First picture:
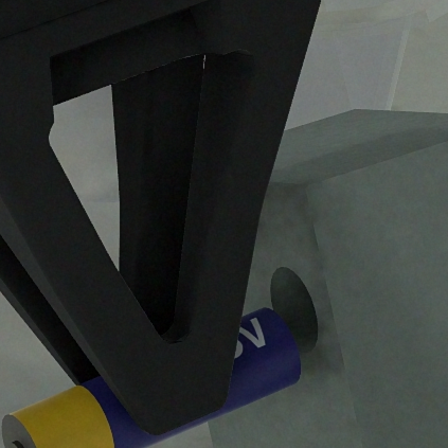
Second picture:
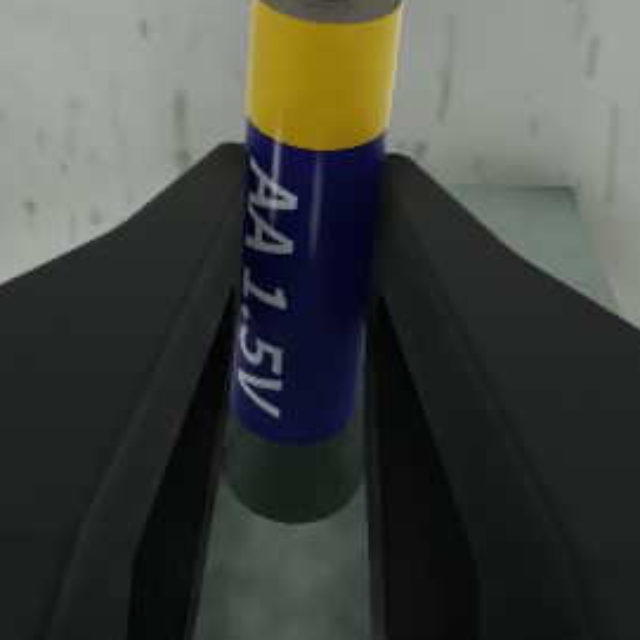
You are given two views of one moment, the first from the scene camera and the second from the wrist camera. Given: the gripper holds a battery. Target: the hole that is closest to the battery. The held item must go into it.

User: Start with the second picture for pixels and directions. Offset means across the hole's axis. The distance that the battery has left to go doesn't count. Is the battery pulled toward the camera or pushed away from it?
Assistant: pushed
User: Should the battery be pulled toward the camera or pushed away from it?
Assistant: pulled
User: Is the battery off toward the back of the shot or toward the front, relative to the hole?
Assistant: Toward the back
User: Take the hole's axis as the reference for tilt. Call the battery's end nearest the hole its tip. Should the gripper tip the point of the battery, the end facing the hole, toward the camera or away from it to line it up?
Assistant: Away from it
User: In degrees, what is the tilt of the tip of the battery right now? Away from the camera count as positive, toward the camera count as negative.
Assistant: -4°
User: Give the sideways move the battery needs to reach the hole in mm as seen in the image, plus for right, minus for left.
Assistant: +1 mm
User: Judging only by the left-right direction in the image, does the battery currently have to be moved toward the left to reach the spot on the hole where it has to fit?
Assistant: No
